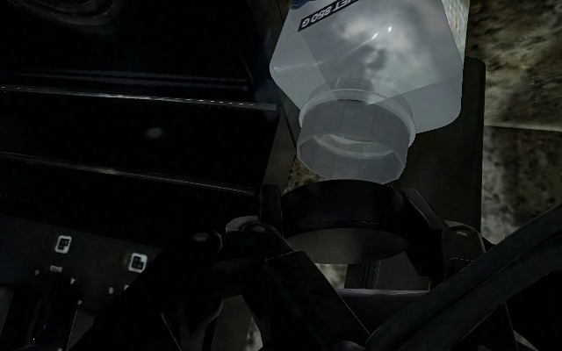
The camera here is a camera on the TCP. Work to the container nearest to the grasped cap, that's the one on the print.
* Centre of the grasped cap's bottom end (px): (338, 206)
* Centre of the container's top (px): (348, 162)
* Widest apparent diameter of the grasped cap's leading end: 127 px
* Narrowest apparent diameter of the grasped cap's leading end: 49 px
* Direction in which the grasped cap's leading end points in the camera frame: [0.02, -0.89, 0.46]
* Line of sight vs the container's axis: 62°
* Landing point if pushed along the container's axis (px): (347, 165)
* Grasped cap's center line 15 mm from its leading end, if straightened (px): (332, 239)
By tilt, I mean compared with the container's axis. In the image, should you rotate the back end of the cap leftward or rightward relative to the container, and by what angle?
Leftward, 14°
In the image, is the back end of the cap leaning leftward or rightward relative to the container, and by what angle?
Rightward, 14°
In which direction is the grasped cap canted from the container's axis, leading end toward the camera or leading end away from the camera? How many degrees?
Away, 2°
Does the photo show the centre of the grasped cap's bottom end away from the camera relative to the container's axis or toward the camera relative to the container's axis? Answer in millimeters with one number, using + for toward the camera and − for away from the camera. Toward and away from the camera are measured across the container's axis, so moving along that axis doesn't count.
-3.1
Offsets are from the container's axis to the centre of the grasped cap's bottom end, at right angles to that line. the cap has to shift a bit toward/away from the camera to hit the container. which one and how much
toward, 3.1 mm
